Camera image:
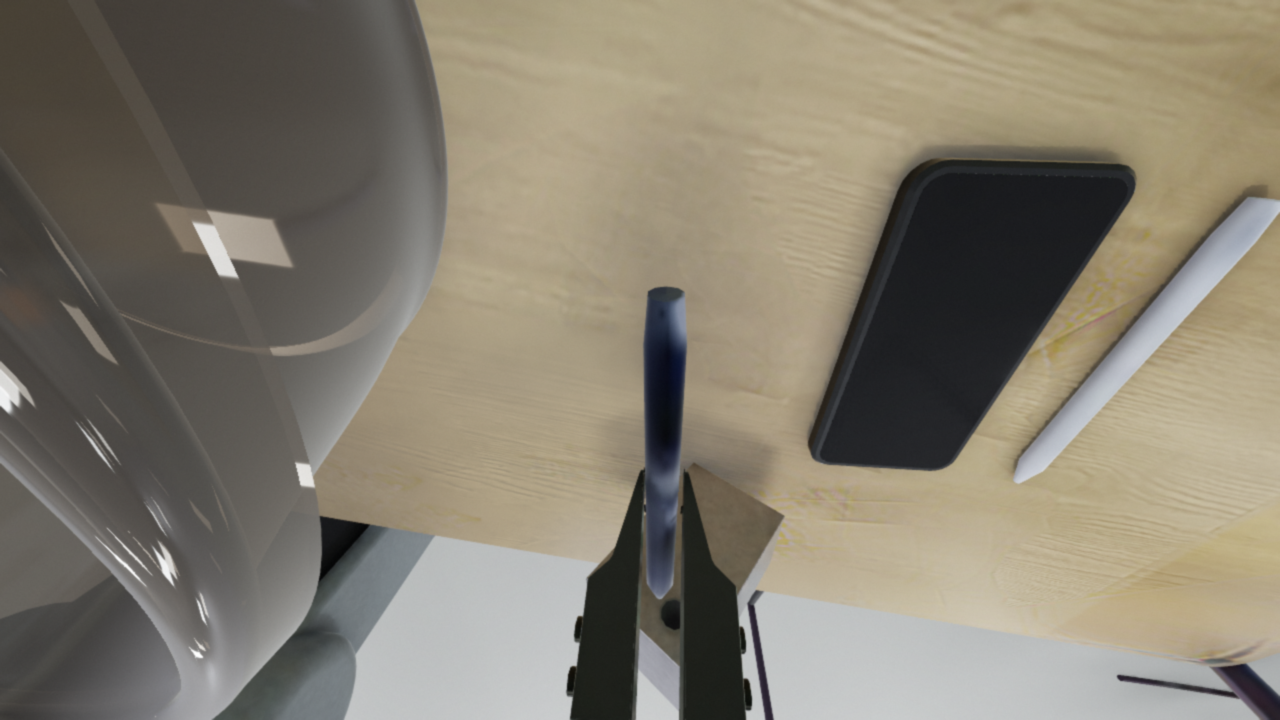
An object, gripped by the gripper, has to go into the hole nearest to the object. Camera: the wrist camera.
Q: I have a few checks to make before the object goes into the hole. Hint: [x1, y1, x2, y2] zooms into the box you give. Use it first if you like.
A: [600, 520, 730, 650]
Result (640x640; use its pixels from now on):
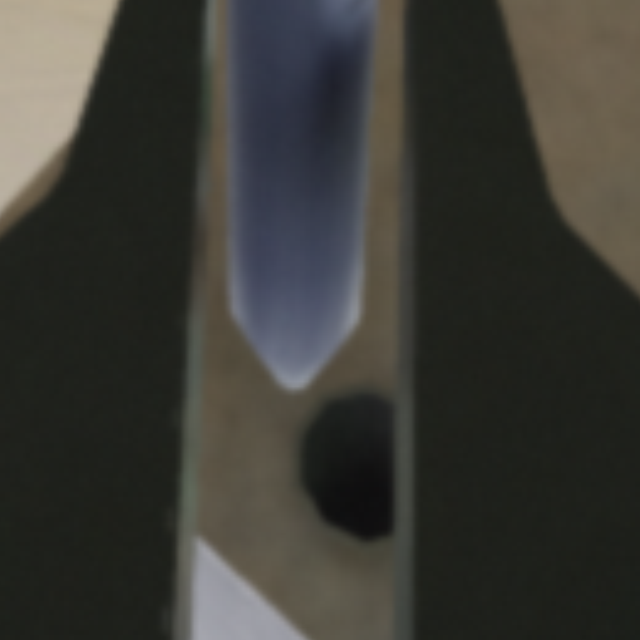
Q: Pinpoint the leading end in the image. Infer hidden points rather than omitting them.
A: x=293, y=369
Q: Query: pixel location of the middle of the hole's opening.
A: x=366, y=464
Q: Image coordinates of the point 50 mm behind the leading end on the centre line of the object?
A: x=301, y=19
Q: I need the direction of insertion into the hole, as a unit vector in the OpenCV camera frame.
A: [0.02, 0.83, 0.55]
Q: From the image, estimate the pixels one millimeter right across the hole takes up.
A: 10.8
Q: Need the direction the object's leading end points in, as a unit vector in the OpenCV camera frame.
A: [0.02, 0.84, 0.55]
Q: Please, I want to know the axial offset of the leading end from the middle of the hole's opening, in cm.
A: 2.18 cm
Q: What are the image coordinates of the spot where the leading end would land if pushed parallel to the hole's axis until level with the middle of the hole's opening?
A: x=290, y=484
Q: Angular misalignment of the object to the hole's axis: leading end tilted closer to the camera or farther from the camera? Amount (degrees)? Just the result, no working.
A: Closer, 1 degree
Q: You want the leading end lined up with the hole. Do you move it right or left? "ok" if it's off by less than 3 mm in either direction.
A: Right
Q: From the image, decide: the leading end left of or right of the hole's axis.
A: Left
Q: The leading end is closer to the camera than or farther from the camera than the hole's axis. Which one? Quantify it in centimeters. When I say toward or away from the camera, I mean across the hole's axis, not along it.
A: Closer, 0.24 cm
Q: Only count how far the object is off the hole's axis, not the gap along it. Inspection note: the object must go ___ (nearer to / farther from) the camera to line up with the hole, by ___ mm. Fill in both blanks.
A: Farther from, 2.4 mm
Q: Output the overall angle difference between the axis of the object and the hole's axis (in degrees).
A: 1 degree
